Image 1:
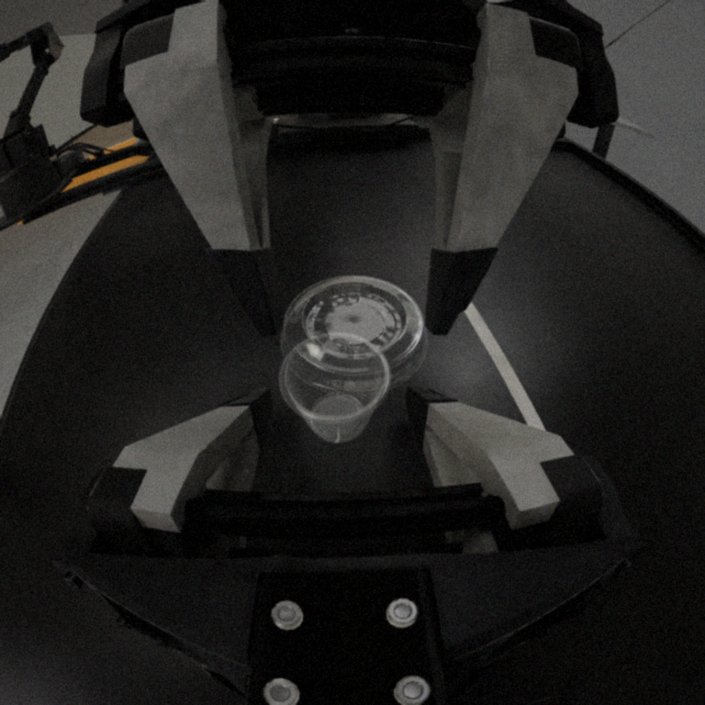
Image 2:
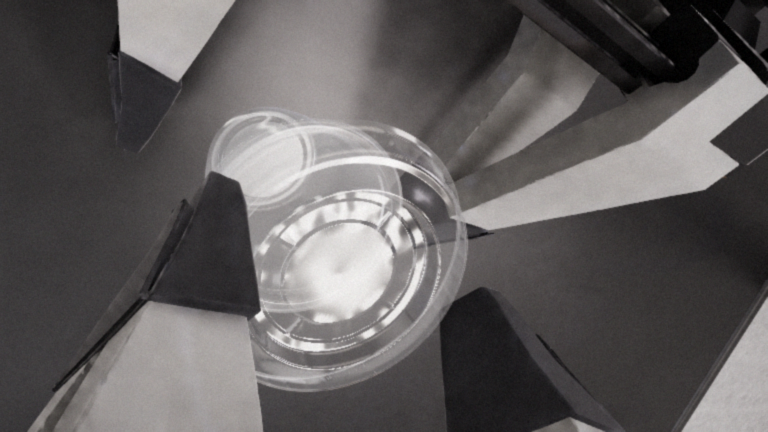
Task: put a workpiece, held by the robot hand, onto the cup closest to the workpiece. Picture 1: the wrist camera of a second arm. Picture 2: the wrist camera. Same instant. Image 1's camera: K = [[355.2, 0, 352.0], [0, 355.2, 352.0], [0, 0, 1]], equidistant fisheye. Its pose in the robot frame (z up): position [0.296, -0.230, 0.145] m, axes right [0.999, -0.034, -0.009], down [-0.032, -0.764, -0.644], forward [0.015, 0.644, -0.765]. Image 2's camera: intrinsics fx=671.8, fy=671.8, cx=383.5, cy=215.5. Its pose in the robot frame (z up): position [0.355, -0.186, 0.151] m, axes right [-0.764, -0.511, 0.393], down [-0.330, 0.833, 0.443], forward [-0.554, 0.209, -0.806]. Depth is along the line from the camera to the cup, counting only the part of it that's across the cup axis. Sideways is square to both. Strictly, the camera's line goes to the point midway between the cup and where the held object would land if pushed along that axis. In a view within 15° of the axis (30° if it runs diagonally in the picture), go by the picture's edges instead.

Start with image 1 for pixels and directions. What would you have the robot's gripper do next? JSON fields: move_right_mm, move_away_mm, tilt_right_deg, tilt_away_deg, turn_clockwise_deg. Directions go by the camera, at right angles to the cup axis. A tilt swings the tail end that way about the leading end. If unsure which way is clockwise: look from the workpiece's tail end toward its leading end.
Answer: {"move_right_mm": -7.5, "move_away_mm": 4.9, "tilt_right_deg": -1, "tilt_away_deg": 0, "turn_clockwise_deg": 0}
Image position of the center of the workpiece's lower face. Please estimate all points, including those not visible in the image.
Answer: [354, 333]
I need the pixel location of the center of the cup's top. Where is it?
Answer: [334, 372]
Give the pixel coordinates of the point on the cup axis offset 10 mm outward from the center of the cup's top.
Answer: [333, 356]
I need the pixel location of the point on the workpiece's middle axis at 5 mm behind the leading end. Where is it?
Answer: [354, 322]
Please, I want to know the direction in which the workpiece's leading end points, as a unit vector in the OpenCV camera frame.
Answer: [0.00, 0.65, 0.76]
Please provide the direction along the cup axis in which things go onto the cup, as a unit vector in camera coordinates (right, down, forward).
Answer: [0.01, 0.64, 0.76]
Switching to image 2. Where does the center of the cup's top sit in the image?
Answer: [306, 223]
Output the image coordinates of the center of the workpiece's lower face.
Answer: [330, 258]
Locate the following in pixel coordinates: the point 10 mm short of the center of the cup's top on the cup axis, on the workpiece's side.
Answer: [321, 247]
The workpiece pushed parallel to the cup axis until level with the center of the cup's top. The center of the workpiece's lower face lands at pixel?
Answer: [285, 191]
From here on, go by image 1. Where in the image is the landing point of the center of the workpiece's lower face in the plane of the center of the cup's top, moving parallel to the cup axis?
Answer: [354, 381]
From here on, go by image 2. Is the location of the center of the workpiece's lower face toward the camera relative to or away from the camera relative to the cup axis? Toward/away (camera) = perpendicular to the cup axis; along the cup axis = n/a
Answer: toward
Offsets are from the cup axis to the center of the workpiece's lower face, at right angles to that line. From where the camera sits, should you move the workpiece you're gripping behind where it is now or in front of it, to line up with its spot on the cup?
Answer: Behind
